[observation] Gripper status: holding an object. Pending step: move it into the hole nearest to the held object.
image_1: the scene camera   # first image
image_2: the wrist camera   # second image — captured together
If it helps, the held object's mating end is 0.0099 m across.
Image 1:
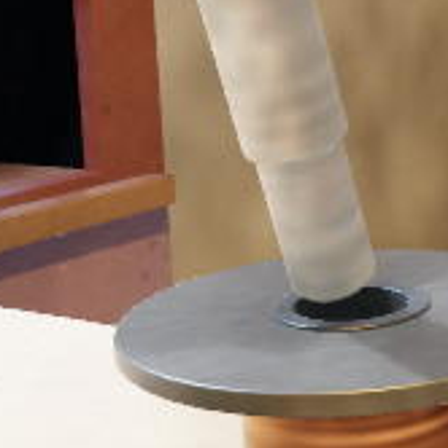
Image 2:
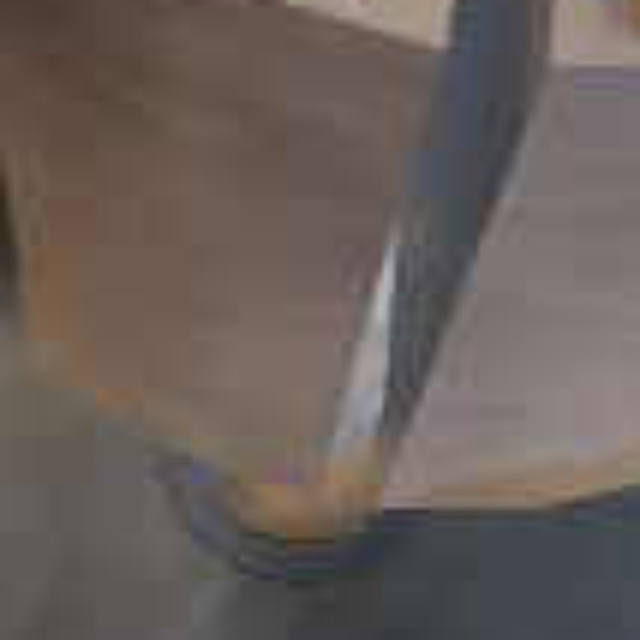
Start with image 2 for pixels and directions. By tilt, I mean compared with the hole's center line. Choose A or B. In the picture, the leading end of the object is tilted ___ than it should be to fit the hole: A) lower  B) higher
A
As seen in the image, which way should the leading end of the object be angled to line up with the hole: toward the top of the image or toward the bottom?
top
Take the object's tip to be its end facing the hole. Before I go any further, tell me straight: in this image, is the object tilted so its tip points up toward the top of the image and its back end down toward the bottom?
No
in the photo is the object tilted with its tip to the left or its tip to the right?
left
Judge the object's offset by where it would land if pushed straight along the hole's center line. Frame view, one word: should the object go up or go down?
down
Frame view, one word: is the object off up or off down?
up
